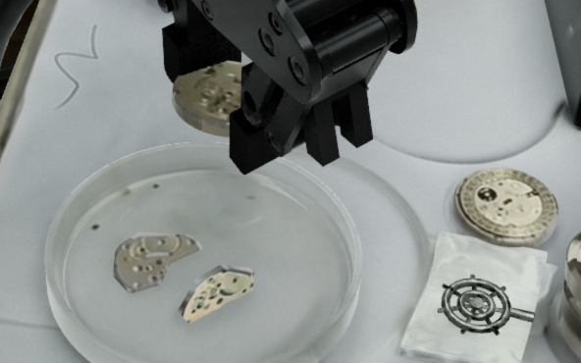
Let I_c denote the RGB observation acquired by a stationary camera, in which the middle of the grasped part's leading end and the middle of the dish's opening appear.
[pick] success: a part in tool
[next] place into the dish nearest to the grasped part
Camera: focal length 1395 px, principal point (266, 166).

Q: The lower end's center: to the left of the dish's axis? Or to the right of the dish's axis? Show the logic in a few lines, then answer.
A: Lower end at (226, 102), dish at (204, 247)
Gap along the axis ≈ 24.9 mm
Pushed straight in, it lands at (224, 176)
Its miss has a component of 17.1 px right
Scale that way ≈ 4.05 px/mm
Offset = 17.1 / 4.05 = 4.2 mm
Answer: right
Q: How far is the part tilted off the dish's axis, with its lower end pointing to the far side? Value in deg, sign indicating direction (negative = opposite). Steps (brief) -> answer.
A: If it were straight, the part would be seen about 49° from end-on
It's seen about 52° from end-on
Its back end leans 52 - 49 = 3° to the far side, so its lower end points to the near side
Answer: -3
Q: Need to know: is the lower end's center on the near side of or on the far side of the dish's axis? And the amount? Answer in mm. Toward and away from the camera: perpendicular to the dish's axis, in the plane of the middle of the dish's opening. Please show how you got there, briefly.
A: Lower end at (226, 102), dish at (204, 247)
Gap along the axis ≈ 24.9 mm
Pushed straight in, it lands at (224, 176)
Its miss has a component of 71.8 px to the far side
Scale that way ≈ 2.88 px/mm
Offset = 71.8 / 2.88 = 24.9 mm
Answer: far side, 24.9 mm
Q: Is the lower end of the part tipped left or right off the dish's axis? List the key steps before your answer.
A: Lower end at (226, 102)
10 mm back along its center line: (231, 69)
If it were straight, that would be at (228, 70)
The difference has a component of 3.3 px right
At about 4.23 px/mm, that's 3.3 / 4.23 = 0.8 mm
Its back end leans asin(0.8 / 10) = 5° that way, so its lower end points left
Answer: left
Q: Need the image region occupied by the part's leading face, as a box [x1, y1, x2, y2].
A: [172, 68, 281, 137]
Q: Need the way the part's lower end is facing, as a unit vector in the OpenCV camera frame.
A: [-0.13, 0.75, 0.65]
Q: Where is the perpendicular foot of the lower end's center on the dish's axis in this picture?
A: (206, 173)
